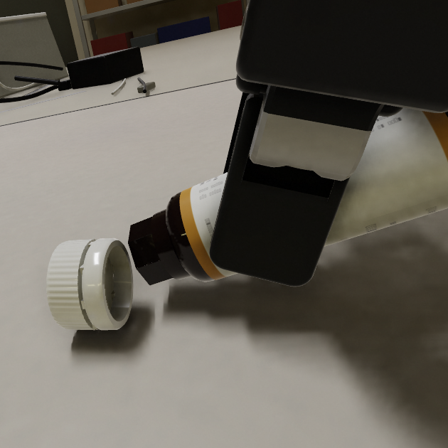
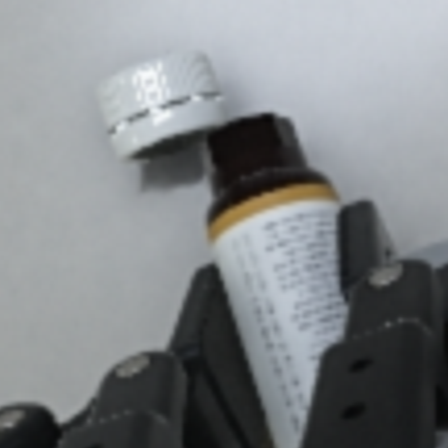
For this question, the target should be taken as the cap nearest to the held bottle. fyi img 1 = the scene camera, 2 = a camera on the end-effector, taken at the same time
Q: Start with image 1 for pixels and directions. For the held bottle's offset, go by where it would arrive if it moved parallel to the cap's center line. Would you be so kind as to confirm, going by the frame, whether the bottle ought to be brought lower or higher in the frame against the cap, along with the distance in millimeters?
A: Lower, 7 mm
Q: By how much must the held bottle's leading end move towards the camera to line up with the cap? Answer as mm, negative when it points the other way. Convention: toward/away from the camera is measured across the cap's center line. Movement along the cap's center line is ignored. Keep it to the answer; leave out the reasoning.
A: 11
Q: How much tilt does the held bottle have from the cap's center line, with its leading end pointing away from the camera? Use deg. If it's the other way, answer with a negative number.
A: 7
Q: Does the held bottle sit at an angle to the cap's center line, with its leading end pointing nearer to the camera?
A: No
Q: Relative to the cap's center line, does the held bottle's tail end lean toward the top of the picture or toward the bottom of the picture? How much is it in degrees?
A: 15° up
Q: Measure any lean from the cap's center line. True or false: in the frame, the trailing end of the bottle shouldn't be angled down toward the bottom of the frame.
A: False
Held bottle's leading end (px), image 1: (145, 254)
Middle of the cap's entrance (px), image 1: (118, 283)
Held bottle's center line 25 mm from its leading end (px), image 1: (232, 222)
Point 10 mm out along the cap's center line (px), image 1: (157, 282)
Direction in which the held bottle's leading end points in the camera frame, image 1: [-0.84, 0.35, 0.42]
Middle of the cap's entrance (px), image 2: (176, 143)
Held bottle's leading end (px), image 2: (245, 137)
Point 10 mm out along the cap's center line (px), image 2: (193, 193)
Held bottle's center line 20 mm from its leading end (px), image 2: (279, 234)
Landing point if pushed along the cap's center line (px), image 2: (239, 119)
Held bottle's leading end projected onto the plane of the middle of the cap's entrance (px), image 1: (132, 255)
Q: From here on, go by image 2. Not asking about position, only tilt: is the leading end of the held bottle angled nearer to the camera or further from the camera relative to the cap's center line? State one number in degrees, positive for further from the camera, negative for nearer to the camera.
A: 17
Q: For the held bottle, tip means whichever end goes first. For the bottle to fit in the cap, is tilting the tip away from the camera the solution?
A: No
